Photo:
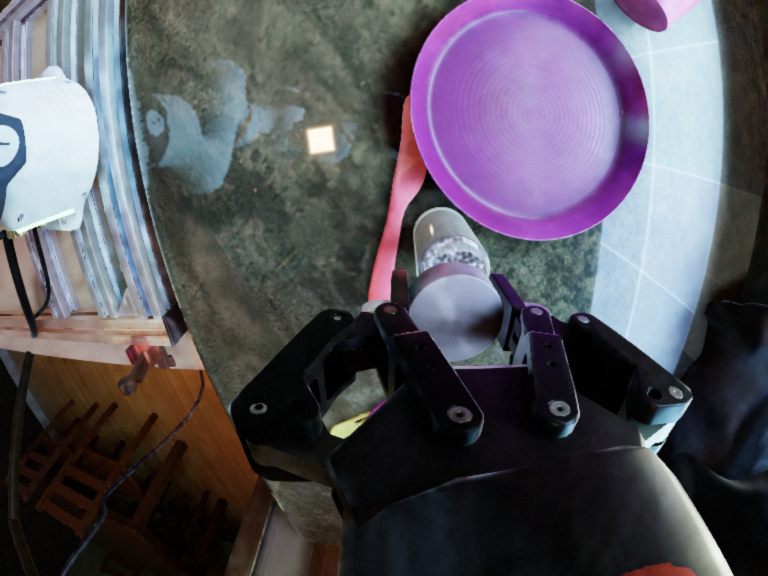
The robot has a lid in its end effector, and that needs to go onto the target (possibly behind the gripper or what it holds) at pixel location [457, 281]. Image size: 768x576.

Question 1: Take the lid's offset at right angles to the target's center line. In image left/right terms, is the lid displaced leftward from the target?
Yes
